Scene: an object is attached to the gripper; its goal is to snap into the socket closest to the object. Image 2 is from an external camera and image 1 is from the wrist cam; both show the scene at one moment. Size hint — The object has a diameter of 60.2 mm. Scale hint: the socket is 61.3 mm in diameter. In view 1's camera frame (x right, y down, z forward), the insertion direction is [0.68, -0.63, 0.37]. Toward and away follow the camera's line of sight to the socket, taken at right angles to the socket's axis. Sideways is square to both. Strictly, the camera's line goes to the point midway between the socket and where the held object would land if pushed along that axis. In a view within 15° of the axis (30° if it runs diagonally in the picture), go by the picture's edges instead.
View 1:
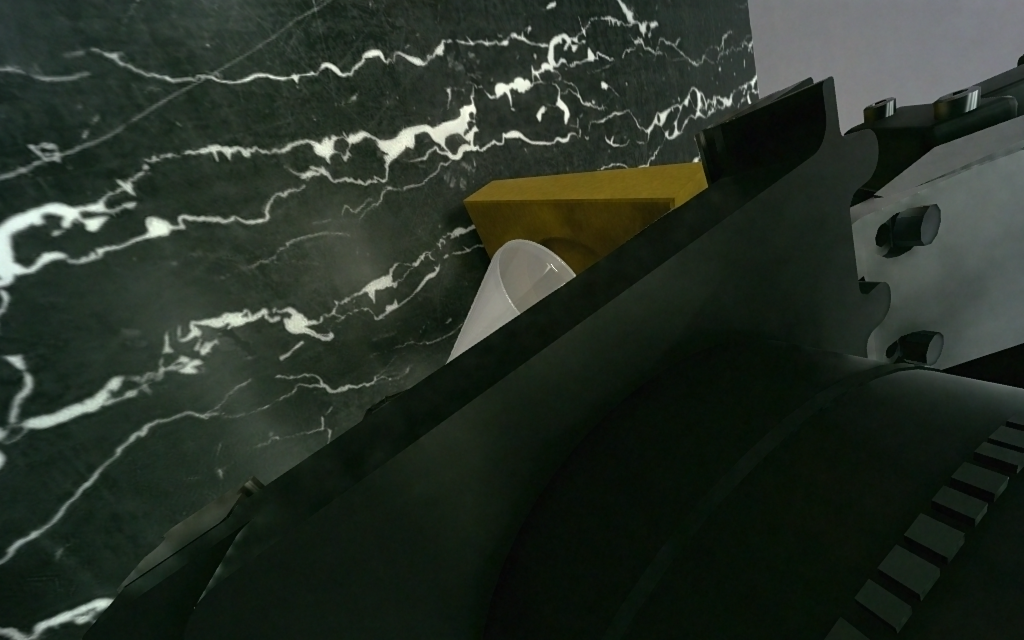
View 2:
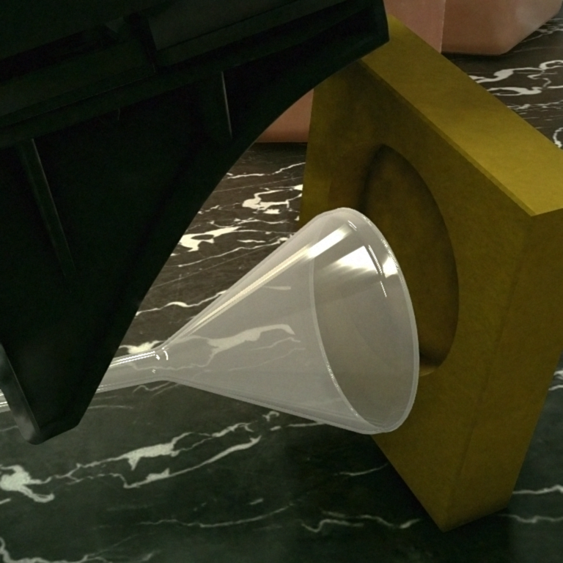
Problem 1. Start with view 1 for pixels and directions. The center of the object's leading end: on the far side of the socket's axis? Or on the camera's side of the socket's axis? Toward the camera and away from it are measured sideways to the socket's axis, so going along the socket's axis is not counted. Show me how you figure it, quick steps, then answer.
View 1: leading end at x=541, y=296, socket at x=578, y=298
View 2: leading end at x=360, y=319, socket at x=386, y=260
Let g be the gap along the axis, d the offset away from view 1's camera, and s the offset downward in view 1
s ≈ -12.4 mm
In view 1 it looks 11.3 mm out along the axis: 0.84 g + 0.55 d + 0.03 s = 11.3
In view 2 it looks 13.5 mm across the axis (down is positive): 1.0 d + 0.02 s = 13.5
Solving: g = 4.9 mm, d = 13.7 mm
So: Far side
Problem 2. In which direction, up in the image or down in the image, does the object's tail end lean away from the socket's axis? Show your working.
Leading end at x=541, y=296
10 mm back along its center line: x=527, y=308
If it were straight, that would be at x=527, y=309
The difference has a component of 0.9 px up in the image
At about 2.13 px/mm, that's 0.9 / 2.13 = 0.4 mm
Its tail end leans asin(0.4 / 10) = 2° that way, so its leading end points down in the image
So: Up
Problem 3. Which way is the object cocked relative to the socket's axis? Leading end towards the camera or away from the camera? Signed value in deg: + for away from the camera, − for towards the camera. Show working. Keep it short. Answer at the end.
If it were straight, the object would be seen about 61° from end-on
It's seen about 58° from end-on
Its tail end leans 61 - 58 = 3° towards the camera, so its leading end points away from the camera
So: +3
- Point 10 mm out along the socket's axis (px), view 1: x=564, y=312
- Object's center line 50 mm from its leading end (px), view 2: x=181, y=359
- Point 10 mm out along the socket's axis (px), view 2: x=353, y=269
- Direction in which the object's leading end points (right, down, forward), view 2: [0.91, -0.18, 0.36]
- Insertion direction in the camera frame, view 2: [0.89, -0.23, 0.40]
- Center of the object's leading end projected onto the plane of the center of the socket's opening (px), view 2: x=376, y=315
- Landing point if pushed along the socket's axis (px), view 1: x=548, y=290
